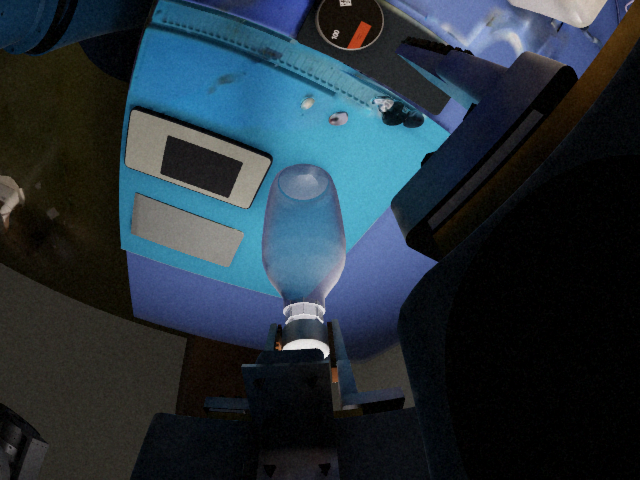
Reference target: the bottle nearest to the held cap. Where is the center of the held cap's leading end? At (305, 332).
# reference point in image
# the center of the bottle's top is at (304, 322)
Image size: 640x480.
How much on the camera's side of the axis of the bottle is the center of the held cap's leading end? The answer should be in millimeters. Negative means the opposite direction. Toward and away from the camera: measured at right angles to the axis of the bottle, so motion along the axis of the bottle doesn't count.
-3
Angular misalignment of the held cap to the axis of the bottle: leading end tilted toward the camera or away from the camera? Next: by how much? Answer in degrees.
away, 12°
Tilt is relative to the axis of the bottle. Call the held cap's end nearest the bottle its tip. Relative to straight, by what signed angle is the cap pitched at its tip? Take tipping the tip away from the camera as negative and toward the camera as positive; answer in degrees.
-12°
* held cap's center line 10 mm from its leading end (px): (305, 344)
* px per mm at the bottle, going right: 1.6
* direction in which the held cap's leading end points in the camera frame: [-0.05, -0.56, 0.82]
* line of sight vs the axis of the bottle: 63°
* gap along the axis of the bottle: 5 mm
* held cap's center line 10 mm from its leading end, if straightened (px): (305, 346)
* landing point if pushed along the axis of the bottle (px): (305, 325)
